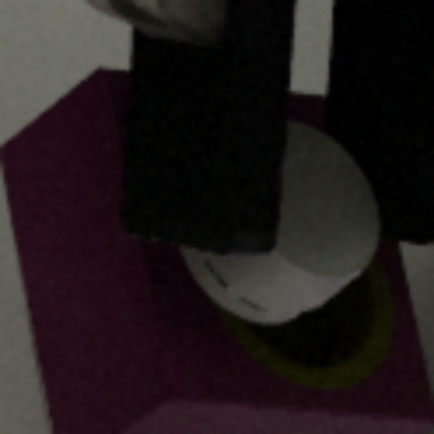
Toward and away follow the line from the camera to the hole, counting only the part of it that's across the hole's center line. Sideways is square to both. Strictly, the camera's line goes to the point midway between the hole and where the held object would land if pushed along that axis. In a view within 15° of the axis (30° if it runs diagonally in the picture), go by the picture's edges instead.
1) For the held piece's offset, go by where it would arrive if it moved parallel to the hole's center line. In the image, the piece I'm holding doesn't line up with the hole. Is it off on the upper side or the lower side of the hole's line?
upper
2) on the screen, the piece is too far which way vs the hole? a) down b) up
b
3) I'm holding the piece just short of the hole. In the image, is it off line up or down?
up
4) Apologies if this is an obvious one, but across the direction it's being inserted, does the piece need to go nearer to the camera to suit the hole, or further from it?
further
